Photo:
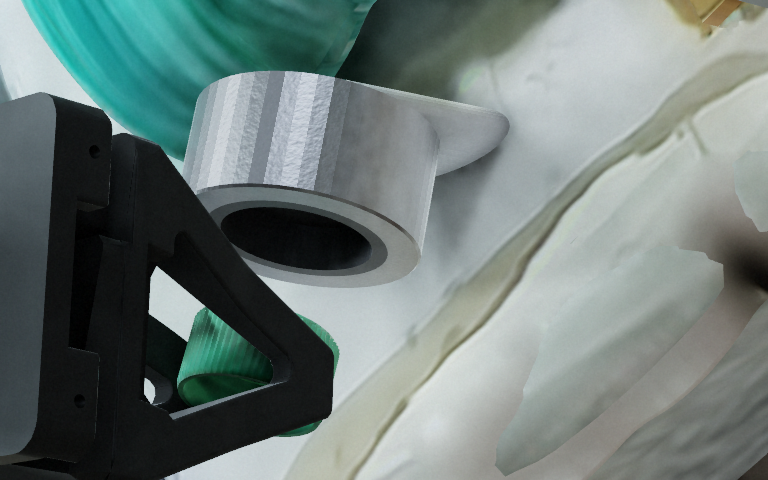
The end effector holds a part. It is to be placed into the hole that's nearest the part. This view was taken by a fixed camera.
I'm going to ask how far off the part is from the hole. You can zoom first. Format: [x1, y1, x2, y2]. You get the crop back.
[120, 140, 410, 430]
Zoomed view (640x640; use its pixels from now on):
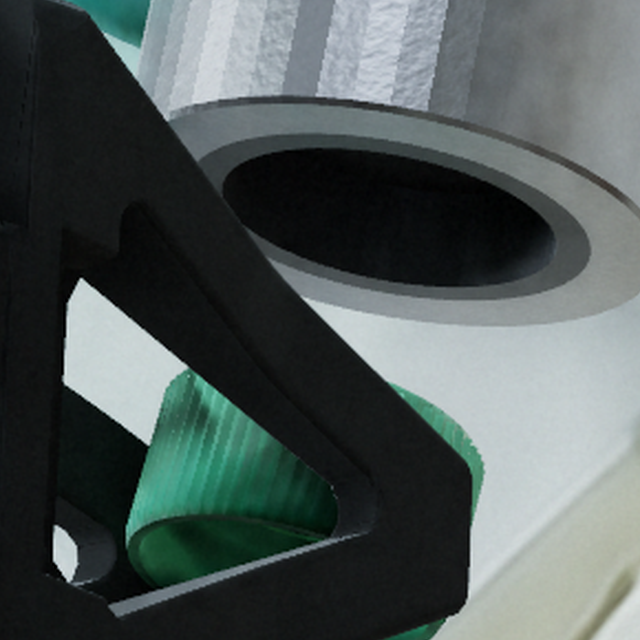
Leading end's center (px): (326, 426)
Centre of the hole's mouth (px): (389, 219)
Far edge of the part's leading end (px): (314, 487)
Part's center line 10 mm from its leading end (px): (301, 519)
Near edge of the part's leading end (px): (339, 361)
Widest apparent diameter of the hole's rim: 339 px
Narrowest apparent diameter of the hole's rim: 125 px
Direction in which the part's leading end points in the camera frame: [0.22, -0.88, 0.43]
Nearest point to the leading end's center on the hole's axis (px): (347, 437)
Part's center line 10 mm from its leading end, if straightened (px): (307, 523)
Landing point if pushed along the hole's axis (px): (369, 207)

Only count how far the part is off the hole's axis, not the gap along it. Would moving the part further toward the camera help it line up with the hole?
No

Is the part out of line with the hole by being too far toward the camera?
Yes

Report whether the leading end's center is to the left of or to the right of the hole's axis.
Left

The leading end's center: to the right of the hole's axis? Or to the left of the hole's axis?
Left

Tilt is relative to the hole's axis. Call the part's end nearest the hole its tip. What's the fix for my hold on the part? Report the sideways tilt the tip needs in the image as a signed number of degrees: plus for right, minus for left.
-4°

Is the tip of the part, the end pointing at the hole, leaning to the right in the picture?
Yes

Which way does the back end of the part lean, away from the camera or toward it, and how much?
Toward the camera, 3 degrees.

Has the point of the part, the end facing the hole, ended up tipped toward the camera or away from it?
Away from it
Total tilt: 5 deg
